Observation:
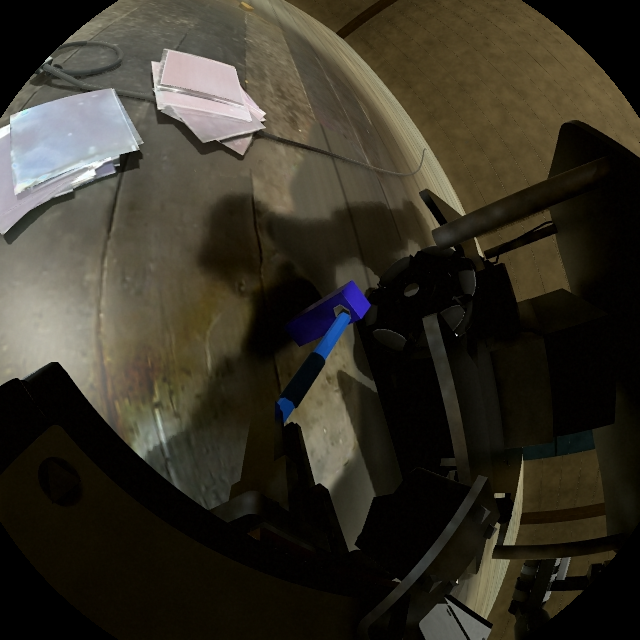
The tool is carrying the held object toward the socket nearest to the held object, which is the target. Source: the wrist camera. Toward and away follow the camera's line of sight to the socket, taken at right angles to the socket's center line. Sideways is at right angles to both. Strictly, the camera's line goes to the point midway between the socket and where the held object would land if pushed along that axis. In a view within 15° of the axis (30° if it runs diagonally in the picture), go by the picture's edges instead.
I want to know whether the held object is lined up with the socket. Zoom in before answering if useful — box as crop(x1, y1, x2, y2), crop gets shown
crop(300, 250, 400, 350)
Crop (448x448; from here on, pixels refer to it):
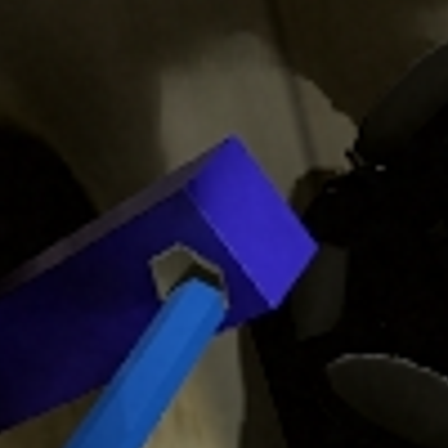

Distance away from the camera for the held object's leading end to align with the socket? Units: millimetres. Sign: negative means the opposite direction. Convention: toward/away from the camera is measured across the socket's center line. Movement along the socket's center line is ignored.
4

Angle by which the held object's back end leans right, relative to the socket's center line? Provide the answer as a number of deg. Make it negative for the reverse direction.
3.6

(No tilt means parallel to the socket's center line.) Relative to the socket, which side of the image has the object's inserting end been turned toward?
Left

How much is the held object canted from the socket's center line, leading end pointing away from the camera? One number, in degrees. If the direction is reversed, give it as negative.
-0.3
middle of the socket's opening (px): (189, 284)
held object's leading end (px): (200, 301)
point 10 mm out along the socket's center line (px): (163, 316)
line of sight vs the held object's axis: 44.0°
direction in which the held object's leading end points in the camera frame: [0.45, -0.59, 0.67]
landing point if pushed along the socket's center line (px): (214, 283)
